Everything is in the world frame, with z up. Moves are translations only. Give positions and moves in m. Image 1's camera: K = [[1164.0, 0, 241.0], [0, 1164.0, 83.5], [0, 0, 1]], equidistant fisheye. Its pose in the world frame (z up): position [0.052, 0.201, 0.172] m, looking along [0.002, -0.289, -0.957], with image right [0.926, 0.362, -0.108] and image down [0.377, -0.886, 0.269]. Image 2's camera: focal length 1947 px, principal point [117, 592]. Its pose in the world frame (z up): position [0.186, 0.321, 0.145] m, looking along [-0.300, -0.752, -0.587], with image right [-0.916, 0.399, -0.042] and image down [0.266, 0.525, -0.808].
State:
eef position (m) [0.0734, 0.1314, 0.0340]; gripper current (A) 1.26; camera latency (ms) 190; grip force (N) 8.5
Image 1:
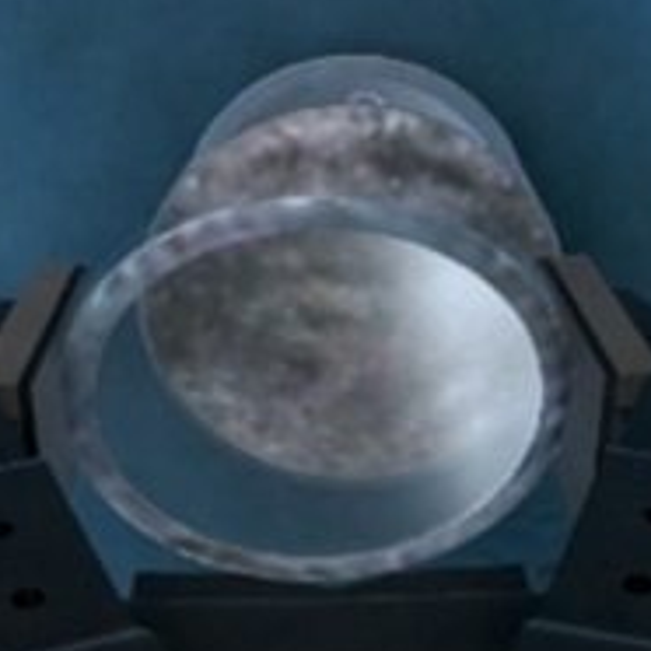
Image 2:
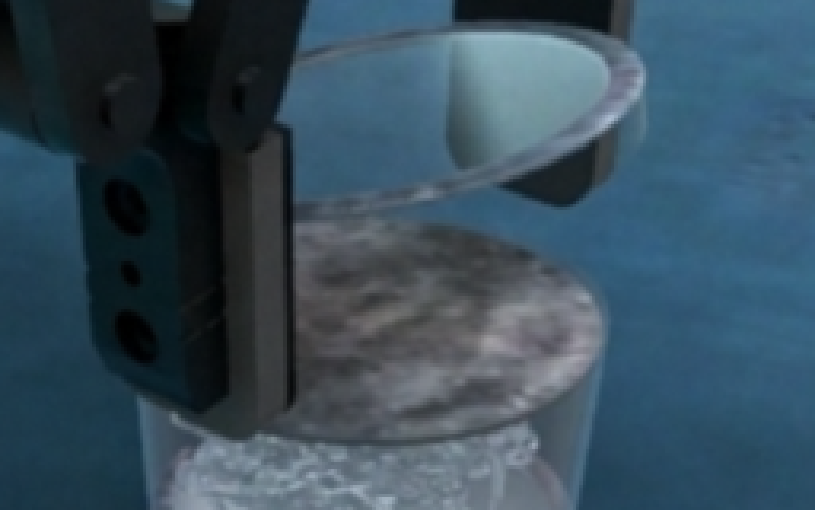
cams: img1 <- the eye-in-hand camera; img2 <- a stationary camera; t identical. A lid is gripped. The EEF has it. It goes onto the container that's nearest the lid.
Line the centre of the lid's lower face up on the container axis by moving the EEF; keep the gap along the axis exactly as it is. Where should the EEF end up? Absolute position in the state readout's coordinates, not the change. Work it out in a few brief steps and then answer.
Now at [0.0734, 0.1314, 0.0340]
Move by [0.0032, 0.0023, 0.0000]
x: 0.0734 + 0.0032 = 0.0766
y: 0.1314 + 0.0023 = 0.1337
z: 0.0340 + 0.0000 = 0.0340
Answer: [0.0766, 0.1337, 0.0340]
